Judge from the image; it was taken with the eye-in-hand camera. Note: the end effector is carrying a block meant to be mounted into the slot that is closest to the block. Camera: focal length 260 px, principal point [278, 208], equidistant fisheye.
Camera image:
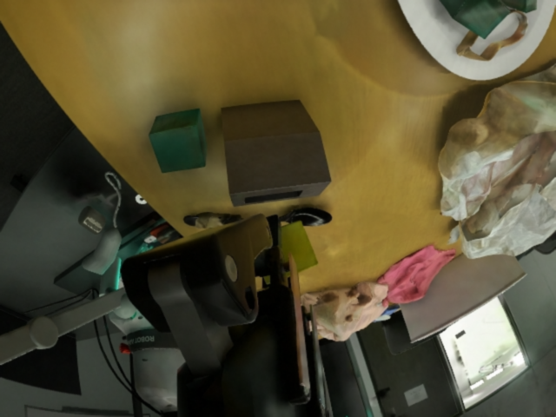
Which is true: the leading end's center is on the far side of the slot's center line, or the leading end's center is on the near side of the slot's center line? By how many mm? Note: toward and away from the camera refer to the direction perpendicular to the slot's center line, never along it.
Hard to tell from this view: probably between 4.0 mm to the near side and 6.0 mm to the far side. A closer look or another angle would help.

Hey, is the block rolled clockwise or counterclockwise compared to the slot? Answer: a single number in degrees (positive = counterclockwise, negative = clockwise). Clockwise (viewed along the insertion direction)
10.1
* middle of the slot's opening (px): [273, 197]
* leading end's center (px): [275, 229]
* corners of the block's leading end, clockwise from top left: [248, 238], [300, 218], [300, 221], [252, 239]
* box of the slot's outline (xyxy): [243, 190, 303, 203]
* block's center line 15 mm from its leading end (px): [284, 252]
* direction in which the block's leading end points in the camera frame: [-0.35, -0.91, 0.19]
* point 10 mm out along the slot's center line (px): [275, 213]
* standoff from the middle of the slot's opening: 19.1 mm
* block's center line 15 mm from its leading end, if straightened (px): [279, 254]
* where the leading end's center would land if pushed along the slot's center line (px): [270, 198]
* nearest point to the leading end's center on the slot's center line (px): [278, 228]
